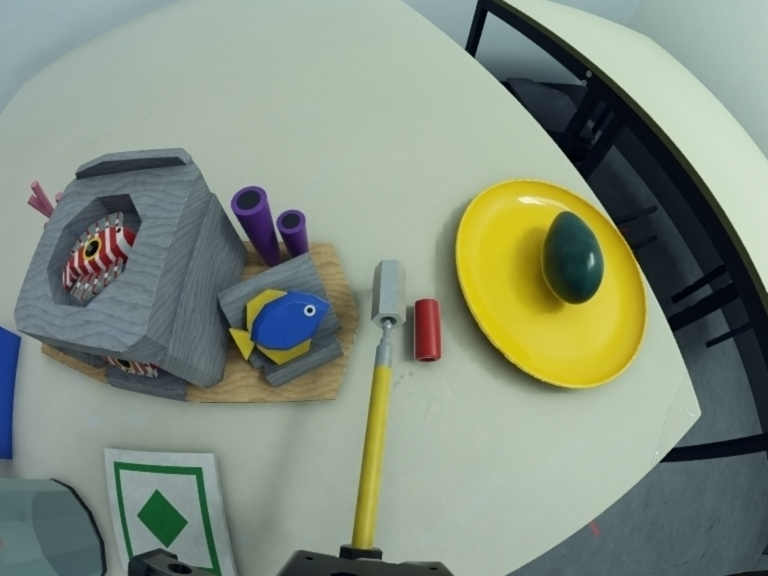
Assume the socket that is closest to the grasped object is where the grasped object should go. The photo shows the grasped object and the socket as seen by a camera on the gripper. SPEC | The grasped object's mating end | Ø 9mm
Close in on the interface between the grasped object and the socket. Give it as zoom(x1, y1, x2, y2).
zoom(340, 260, 440, 360)
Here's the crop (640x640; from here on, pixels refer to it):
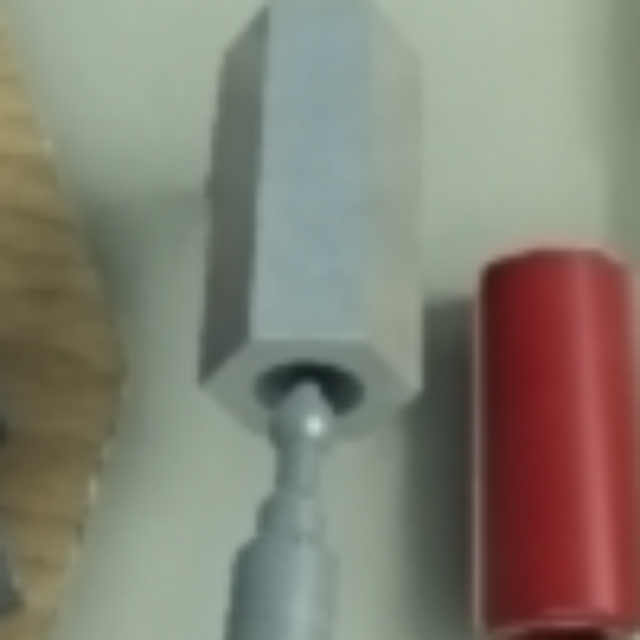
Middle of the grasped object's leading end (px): (307, 386)
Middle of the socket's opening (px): (308, 391)
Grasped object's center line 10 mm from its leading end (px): (296, 485)
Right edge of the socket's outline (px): (365, 393)
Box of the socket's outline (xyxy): [252, 361, 364, 419]
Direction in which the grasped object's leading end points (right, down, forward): [0.10, -0.78, 0.61]
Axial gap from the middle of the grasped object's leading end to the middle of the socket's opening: 6.2 mm
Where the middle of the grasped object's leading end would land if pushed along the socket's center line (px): (310, 327)
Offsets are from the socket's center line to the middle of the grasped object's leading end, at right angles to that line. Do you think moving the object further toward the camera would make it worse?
Yes
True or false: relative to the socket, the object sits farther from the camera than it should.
False
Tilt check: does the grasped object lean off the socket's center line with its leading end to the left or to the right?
Right
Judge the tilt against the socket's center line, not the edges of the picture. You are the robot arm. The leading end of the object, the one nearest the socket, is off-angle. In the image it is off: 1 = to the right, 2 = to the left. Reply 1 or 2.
1
